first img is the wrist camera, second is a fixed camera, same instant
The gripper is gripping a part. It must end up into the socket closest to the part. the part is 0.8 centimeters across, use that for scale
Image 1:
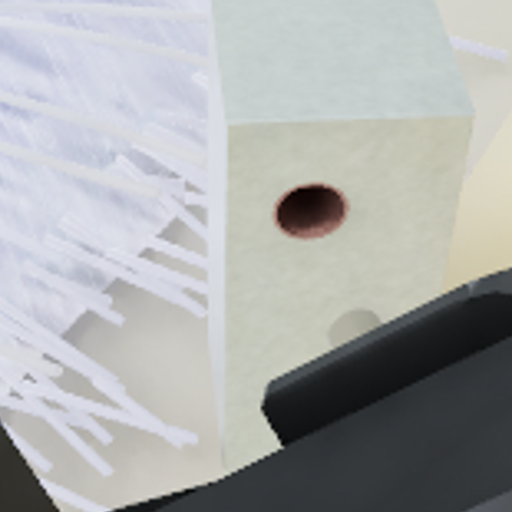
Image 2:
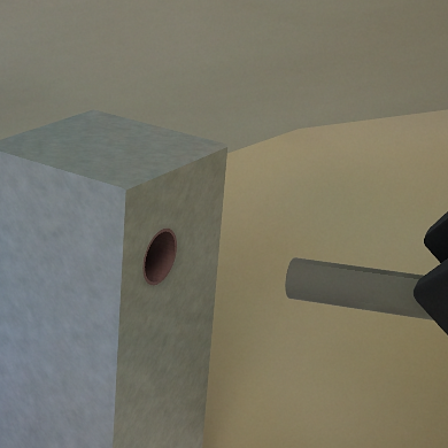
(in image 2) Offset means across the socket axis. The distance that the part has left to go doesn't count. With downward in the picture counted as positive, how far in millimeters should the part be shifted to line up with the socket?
+4 mm
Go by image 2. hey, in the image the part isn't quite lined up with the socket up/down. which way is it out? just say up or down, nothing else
up
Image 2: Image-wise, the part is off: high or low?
High
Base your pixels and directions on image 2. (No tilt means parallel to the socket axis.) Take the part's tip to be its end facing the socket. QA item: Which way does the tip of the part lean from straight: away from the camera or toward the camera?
The tip leans 9.1° toward the camera.
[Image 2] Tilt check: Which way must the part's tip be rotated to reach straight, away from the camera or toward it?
The tip must be rotated 9.1° away from the camera.
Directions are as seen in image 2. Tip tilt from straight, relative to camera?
9.1° toward the camera.
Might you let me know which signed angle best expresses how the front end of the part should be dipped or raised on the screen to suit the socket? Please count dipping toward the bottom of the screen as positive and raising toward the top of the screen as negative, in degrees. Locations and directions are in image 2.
-9.4°
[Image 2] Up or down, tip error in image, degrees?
Down 9.4°
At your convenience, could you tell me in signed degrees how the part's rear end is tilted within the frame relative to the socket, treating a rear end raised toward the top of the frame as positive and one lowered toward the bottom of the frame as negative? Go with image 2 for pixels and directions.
+9.4°
